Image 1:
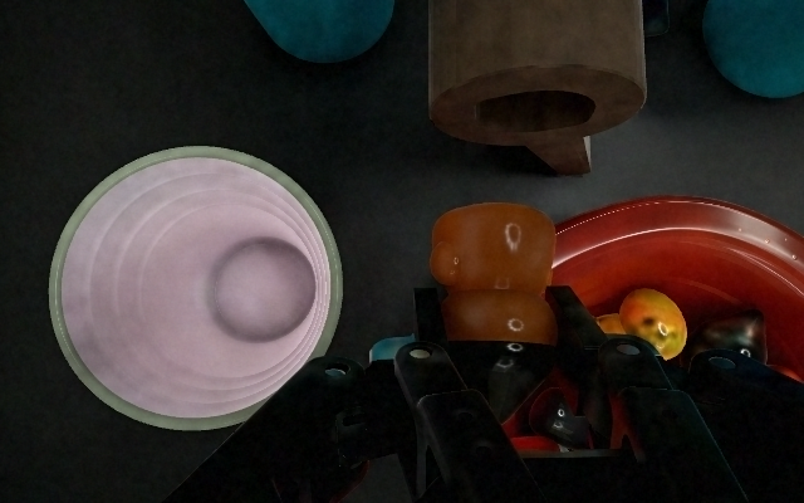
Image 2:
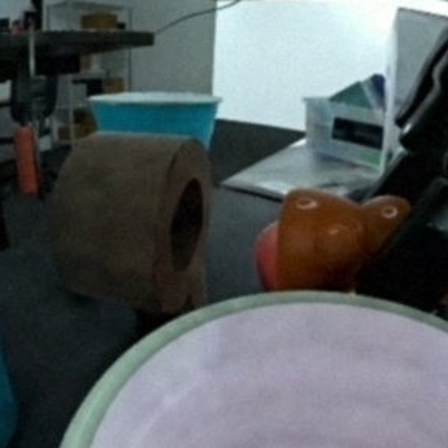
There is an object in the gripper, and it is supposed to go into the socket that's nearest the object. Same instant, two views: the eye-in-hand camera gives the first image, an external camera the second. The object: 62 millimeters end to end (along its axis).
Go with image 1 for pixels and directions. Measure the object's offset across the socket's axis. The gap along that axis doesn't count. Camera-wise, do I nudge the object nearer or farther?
farther
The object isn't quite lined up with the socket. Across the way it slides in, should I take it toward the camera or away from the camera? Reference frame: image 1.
away
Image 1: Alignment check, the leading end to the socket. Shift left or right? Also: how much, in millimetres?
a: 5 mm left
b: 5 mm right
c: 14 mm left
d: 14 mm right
d
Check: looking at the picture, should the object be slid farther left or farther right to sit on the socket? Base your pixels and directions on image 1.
Farther right
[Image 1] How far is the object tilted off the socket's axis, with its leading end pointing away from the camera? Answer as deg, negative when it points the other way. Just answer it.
7
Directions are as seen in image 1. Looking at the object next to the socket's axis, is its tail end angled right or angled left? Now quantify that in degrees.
right, 1°
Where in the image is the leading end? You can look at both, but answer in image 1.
(490, 214)
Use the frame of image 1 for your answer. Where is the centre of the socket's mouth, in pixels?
(533, 113)
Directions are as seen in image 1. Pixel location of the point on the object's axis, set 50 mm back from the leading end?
(494, 382)
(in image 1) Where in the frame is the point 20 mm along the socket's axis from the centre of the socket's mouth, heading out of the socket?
(534, 173)
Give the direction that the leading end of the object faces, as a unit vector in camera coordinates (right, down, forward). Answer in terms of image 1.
[0.02, -0.97, 0.25]
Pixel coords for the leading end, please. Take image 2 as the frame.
(278, 243)
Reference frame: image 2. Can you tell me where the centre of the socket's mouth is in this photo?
(188, 226)
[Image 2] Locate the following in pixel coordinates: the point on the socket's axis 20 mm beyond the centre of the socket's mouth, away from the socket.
(240, 235)
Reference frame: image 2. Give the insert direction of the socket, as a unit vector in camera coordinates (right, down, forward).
[-0.95, -0.18, 0.25]
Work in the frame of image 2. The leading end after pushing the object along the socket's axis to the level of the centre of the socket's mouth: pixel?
(174, 226)
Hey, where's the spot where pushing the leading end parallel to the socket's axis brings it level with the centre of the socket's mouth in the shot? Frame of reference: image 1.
(488, 105)
